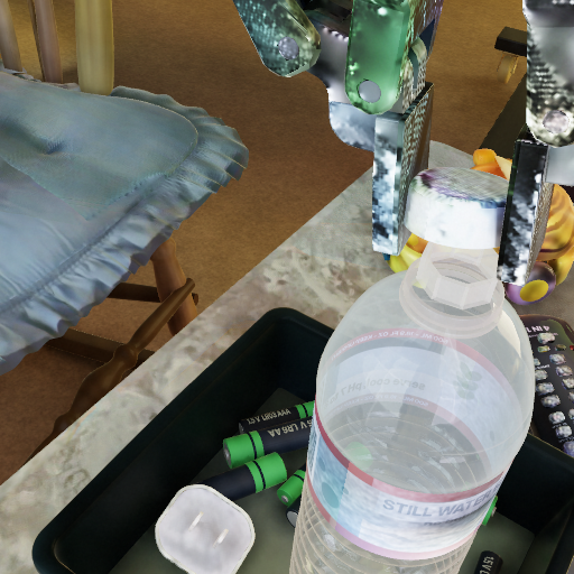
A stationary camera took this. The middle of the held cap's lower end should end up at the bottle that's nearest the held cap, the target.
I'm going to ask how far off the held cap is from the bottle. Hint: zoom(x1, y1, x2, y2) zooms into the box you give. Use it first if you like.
zoom(310, 110, 550, 350)
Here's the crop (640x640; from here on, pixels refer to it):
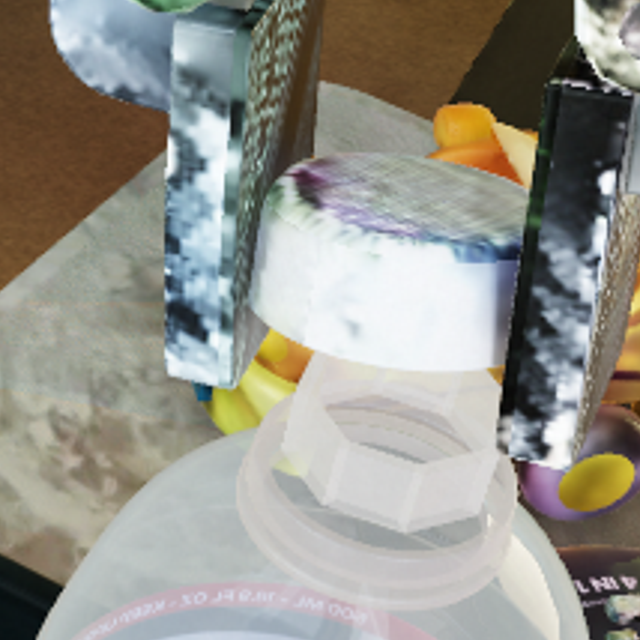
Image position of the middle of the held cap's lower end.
[393, 310]
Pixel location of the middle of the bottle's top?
[406, 398]
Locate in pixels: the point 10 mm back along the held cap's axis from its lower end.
[411, 206]
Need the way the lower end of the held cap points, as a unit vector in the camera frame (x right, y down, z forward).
[-0.06, 0.88, 0.46]
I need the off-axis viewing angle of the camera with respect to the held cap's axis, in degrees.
68
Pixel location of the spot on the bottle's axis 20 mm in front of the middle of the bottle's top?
[456, 233]
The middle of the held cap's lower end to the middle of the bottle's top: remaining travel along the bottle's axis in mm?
14 mm
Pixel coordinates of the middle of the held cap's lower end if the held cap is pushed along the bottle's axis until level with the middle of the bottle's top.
[360, 426]
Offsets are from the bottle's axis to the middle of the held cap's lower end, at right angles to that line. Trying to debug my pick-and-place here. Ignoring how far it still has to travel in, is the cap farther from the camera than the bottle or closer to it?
Closer
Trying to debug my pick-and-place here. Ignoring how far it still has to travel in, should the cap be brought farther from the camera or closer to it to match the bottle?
Farther
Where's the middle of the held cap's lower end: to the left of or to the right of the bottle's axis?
Left
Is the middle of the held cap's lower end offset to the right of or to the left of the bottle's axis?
Left
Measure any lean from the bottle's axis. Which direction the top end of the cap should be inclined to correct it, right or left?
It should be inclined to the right.
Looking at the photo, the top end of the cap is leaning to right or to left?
left
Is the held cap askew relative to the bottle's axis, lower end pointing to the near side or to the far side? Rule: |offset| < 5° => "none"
Near side
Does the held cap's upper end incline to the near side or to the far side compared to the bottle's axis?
Far side
